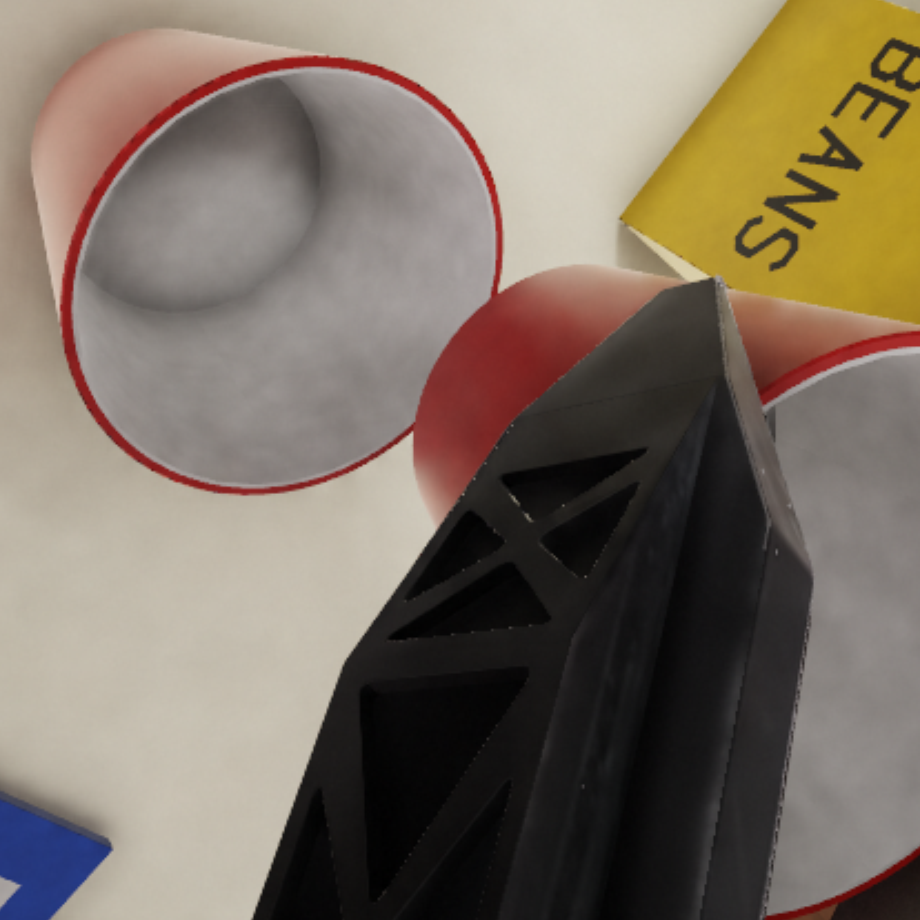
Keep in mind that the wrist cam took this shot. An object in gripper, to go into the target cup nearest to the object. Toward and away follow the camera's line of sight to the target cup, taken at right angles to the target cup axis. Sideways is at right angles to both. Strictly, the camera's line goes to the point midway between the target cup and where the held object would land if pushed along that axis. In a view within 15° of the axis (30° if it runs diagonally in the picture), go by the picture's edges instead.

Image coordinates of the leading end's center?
[562, 420]
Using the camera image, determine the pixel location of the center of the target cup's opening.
[299, 289]
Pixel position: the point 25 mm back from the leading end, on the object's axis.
[687, 517]
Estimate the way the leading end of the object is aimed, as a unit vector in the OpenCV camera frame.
[-0.46, -0.35, 0.81]
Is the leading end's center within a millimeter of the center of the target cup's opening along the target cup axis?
No
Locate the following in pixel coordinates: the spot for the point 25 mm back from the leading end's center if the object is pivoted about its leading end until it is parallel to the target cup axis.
[697, 536]
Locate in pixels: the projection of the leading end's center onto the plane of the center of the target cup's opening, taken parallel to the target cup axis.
[437, 313]
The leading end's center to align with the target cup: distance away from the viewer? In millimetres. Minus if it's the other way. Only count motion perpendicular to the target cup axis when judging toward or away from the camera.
-17
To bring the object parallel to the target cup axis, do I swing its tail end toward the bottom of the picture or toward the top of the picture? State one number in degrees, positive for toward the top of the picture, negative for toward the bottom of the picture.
-1
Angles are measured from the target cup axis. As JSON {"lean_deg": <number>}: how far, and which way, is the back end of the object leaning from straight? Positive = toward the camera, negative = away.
{"lean_deg": 6}
